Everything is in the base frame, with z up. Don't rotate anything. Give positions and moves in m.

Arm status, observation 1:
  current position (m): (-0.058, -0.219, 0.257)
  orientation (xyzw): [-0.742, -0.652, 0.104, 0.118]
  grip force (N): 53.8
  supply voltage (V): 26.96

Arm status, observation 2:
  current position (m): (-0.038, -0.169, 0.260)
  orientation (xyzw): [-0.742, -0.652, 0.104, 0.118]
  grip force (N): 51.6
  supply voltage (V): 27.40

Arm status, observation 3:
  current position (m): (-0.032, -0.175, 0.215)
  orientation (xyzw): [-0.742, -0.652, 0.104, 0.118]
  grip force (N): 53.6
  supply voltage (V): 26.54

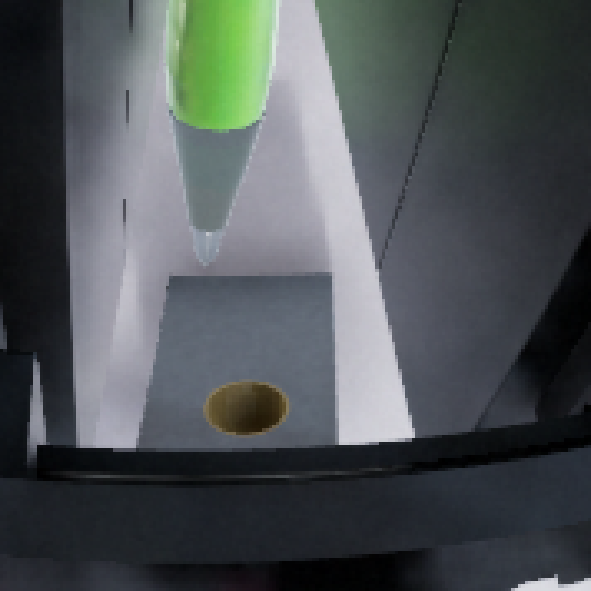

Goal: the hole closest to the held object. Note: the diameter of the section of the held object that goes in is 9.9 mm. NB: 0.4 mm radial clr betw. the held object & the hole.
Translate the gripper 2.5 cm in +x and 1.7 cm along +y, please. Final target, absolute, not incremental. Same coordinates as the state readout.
(-0.007, -0.158, 0.215)
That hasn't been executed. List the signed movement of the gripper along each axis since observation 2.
(0.006, -0.006, -0.045)
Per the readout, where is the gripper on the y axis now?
-0.175
